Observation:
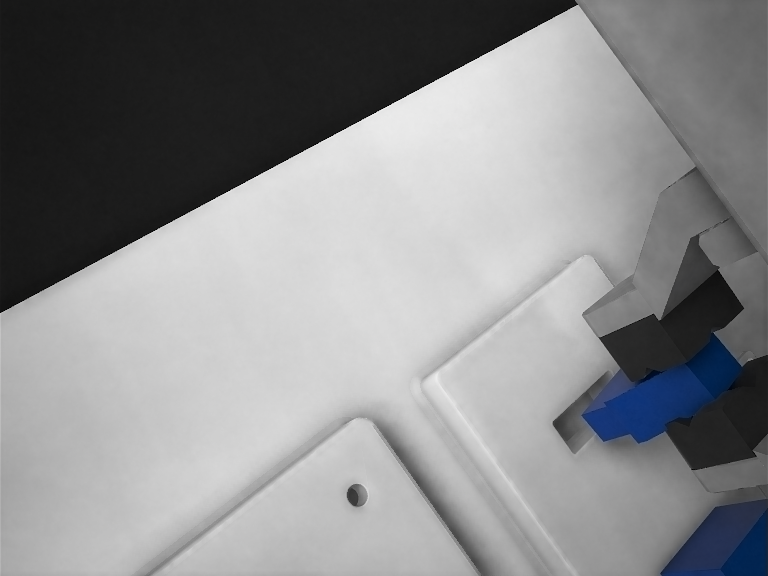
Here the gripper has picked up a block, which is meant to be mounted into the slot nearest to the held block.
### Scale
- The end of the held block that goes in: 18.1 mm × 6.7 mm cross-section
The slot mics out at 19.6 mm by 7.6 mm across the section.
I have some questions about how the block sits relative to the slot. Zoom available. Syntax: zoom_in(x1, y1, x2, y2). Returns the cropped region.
zoom_in(510, 300, 750, 540)
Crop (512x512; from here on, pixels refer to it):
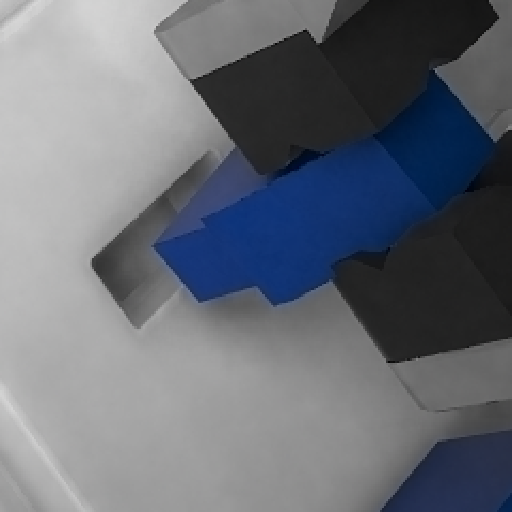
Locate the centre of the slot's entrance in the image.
[176, 236]
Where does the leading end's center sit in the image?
[228, 210]
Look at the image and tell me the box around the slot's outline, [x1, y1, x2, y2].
[89, 147, 259, 330]
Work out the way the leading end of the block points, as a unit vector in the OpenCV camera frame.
[-0.41, 0.33, 0.85]
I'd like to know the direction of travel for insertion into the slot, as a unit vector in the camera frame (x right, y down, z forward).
[-0.41, 0.32, 0.85]
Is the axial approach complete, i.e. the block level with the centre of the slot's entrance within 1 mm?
no
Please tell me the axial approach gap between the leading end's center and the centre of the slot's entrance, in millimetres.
6.3
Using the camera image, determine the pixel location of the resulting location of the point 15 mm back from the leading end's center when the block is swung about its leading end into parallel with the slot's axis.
[341, 172]
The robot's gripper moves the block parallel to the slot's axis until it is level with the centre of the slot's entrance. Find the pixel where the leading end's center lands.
[185, 225]
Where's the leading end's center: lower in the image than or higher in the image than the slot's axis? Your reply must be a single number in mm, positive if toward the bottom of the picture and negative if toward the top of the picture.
-0.7
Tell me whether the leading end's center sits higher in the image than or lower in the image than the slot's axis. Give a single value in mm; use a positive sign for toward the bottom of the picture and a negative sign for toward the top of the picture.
-0.7
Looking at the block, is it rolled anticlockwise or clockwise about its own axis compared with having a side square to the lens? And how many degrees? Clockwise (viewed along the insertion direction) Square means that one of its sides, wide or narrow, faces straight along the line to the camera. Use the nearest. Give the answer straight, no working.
24° anticlockwise
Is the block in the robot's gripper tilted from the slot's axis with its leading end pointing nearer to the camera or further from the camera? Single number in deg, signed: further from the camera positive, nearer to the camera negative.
0
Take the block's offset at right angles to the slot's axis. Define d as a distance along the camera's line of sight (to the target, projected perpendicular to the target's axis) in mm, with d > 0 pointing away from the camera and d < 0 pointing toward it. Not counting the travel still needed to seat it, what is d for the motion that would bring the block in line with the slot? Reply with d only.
-1.4
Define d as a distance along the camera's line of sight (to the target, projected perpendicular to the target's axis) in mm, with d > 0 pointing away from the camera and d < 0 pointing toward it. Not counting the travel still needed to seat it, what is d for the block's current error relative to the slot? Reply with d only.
1.4
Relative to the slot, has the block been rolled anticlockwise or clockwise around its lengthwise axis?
anticlockwise
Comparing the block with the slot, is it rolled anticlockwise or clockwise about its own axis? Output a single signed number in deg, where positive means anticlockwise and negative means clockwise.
5
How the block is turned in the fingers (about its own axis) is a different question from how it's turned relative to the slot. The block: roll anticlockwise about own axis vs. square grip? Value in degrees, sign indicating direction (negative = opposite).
6
